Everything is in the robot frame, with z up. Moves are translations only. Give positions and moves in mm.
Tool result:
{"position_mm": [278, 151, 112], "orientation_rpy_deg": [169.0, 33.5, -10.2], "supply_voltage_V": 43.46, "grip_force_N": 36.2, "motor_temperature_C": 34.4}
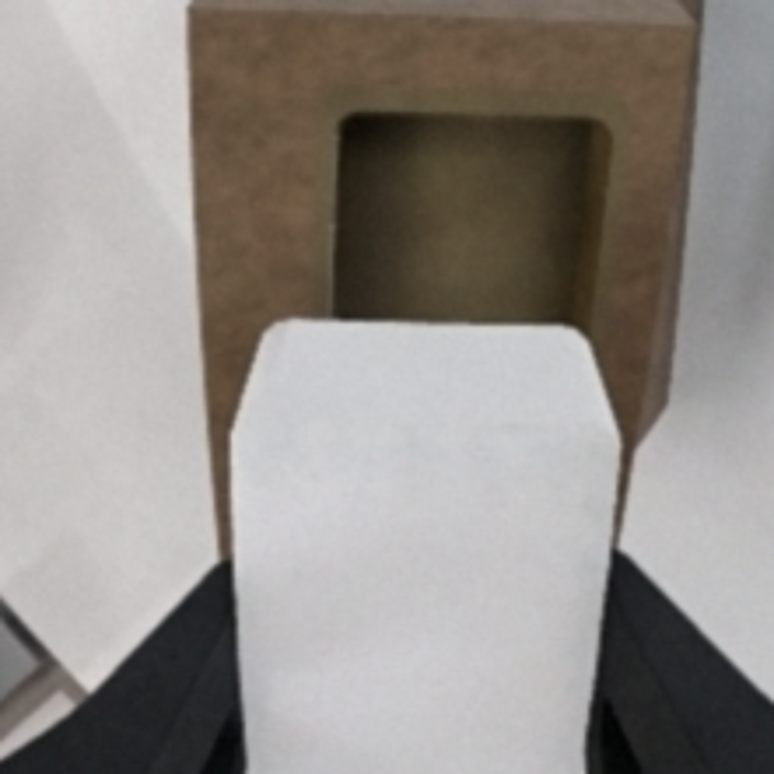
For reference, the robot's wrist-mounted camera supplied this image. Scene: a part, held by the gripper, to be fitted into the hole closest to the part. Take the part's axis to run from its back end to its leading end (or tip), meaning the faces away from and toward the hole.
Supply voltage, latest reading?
43.46 V
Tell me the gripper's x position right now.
278 mm
